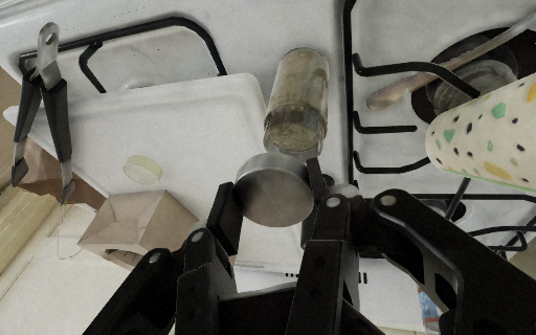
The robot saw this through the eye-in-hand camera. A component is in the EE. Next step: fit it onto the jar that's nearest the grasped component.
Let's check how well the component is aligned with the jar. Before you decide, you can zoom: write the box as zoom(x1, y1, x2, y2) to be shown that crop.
zoom(220, 70, 380, 230)
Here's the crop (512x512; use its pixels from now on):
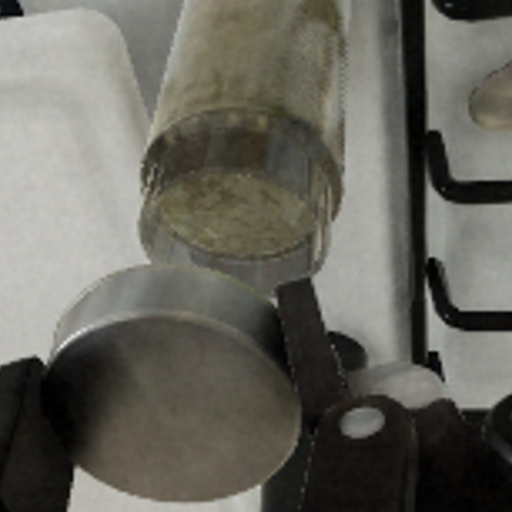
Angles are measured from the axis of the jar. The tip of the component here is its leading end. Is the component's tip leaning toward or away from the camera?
It's leaning away from the camera.
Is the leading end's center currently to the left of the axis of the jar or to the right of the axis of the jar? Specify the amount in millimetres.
left, 7 mm
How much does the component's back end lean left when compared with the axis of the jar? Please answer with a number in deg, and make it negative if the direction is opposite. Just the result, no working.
-1
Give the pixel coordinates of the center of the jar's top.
x=232, y=241
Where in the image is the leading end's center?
x=176, y=365
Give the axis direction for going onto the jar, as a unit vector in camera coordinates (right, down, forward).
[0.16, -0.77, 0.62]
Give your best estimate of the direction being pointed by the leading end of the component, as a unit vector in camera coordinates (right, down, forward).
[0.14, -0.60, 0.79]
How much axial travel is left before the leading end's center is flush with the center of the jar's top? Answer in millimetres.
30 mm
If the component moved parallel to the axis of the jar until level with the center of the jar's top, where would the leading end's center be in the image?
x=198, y=245
